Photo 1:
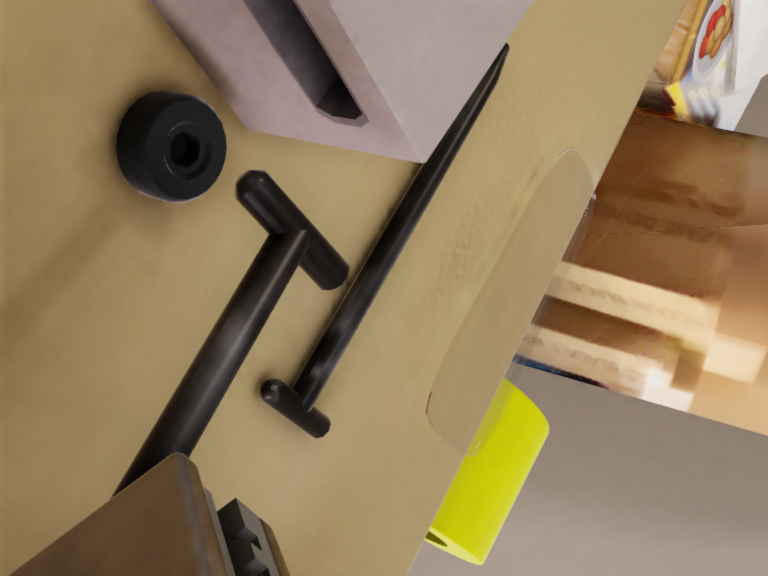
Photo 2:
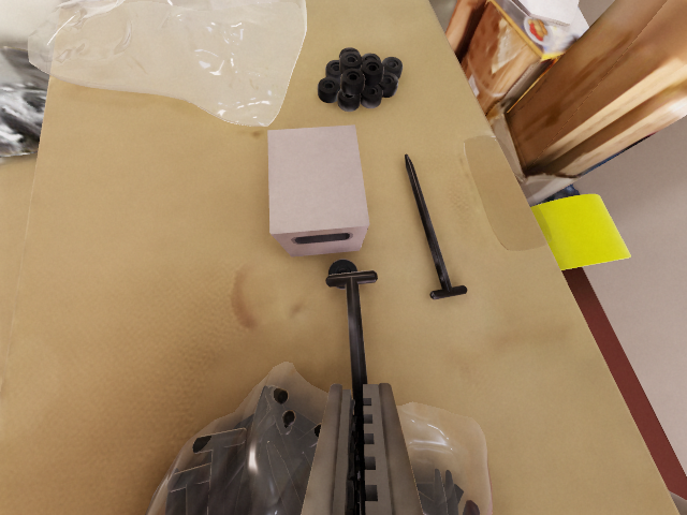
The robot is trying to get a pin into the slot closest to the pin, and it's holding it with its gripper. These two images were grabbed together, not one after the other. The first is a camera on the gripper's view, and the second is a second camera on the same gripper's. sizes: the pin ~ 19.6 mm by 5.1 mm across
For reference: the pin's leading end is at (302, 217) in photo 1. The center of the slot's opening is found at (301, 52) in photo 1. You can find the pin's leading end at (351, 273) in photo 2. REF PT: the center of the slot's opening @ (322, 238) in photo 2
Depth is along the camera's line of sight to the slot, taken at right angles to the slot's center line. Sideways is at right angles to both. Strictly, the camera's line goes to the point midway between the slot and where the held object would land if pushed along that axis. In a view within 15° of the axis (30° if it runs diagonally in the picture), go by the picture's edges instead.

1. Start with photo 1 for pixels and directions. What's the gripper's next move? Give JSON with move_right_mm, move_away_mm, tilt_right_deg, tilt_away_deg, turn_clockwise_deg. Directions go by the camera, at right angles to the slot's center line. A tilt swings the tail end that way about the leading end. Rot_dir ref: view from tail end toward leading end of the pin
{"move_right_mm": -12.1, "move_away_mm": -0.8, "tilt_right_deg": -4, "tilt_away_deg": 9, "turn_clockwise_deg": 10}

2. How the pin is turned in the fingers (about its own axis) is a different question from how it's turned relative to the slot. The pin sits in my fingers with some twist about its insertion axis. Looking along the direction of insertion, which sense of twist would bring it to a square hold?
Clockwise

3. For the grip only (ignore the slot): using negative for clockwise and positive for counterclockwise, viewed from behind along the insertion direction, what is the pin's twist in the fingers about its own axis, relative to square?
3°
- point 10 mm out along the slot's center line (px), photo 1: (257, 110)
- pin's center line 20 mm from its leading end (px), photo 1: (223, 352)
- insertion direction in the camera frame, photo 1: [0.52, -0.79, 0.32]
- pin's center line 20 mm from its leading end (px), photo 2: (355, 327)
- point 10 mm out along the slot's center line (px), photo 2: (324, 260)
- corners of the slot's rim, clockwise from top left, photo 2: (293, 237), (350, 232), (349, 239), (297, 244)
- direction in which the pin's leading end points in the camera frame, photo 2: [-0.06, -0.92, 0.40]
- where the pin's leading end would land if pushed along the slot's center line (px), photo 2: (346, 230)
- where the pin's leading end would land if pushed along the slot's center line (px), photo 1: (375, 114)

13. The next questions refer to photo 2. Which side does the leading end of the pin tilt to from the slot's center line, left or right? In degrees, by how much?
2° right

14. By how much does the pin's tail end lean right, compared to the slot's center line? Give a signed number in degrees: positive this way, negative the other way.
-2
